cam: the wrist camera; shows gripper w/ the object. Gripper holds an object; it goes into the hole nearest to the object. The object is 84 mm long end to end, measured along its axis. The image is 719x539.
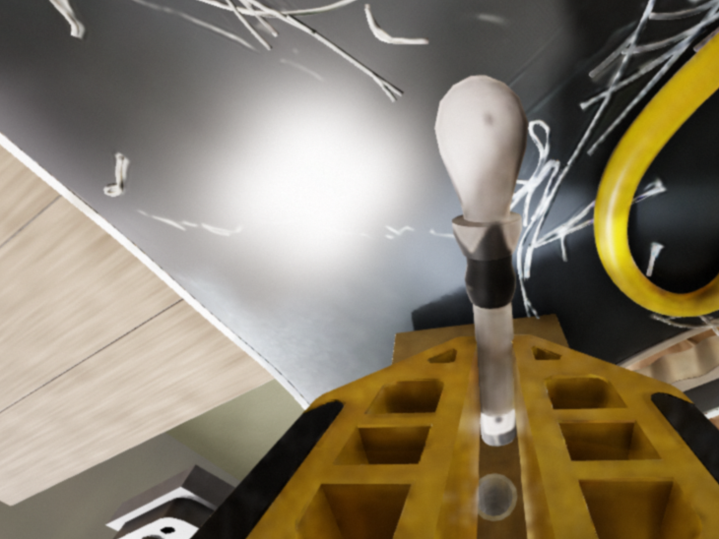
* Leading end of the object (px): x=499, y=439
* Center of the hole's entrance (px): x=494, y=496
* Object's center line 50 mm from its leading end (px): x=490, y=249
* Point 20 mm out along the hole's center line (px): x=490, y=450
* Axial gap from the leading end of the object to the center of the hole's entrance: 19.5 mm
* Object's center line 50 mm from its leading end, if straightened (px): x=488, y=272
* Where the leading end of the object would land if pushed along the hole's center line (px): x=502, y=483
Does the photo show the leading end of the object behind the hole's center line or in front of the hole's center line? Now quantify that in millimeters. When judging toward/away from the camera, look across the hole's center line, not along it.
Behind, 2.8 mm
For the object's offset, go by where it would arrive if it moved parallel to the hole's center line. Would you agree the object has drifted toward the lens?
No
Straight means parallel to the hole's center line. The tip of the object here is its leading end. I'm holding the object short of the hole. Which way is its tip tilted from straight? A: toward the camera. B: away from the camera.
A
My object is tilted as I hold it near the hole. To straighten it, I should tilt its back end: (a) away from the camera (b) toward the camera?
b
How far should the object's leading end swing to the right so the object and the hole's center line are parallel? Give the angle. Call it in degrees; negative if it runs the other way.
+1
